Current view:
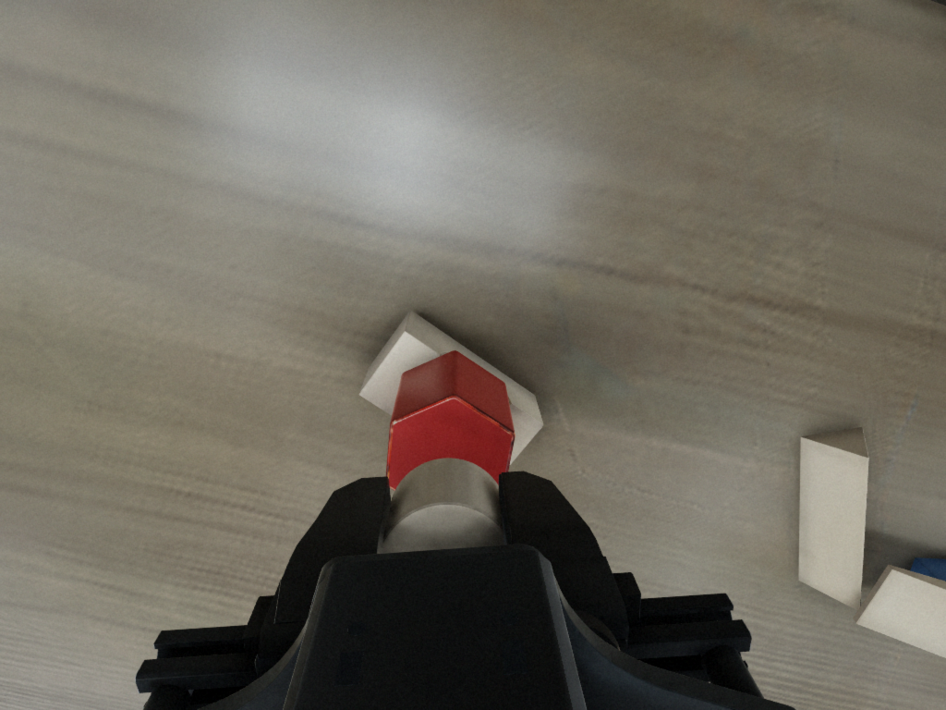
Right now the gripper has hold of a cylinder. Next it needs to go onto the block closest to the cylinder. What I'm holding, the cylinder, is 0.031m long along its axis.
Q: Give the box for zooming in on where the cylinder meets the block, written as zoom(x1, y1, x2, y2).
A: zoom(300, 290, 600, 590)
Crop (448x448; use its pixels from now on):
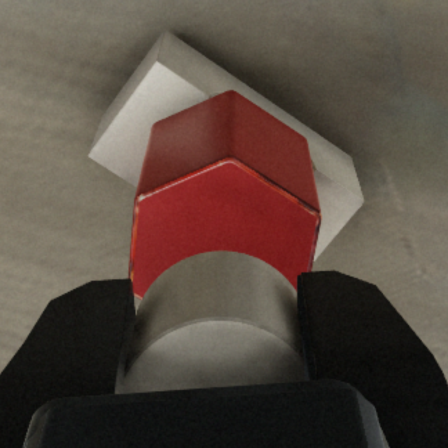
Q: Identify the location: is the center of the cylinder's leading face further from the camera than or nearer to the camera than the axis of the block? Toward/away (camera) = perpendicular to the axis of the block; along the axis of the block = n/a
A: Nearer
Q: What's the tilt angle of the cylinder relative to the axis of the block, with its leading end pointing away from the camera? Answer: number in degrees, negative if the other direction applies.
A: 12
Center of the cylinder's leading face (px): [221, 333]
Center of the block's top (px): [223, 254]
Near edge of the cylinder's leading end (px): [223, 249]
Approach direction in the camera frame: [-0.02, -0.33, 0.94]
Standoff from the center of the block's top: 3.2 cm
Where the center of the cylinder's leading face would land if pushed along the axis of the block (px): [223, 241]
